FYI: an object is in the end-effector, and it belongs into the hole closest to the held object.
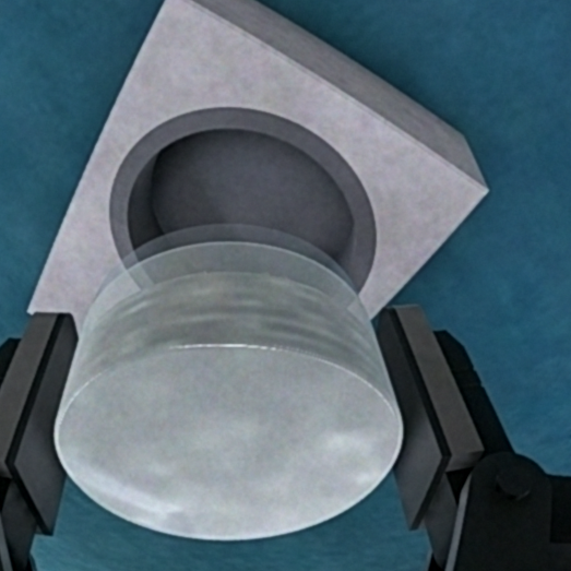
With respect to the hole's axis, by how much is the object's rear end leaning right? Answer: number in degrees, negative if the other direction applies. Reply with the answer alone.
13
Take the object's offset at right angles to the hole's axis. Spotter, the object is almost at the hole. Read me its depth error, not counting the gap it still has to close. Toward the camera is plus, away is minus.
-3.1 mm
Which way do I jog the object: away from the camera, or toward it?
toward
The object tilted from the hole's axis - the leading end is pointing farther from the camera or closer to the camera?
farther
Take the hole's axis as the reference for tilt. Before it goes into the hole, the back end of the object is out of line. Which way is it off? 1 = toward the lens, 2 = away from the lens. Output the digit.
1
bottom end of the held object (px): x=227, y=341
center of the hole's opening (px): x=237, y=239
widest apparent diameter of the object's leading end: 274 px
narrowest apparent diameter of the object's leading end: 201 px
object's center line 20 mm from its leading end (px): x=228, y=417
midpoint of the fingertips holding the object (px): x=227, y=355
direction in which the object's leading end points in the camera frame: [-0.01, -0.45, 0.89]
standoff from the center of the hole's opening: 31.8 mm
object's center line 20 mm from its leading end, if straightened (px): x=202, y=415
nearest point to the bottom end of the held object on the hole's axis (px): x=205, y=322
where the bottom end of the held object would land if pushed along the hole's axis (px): x=254, y=256
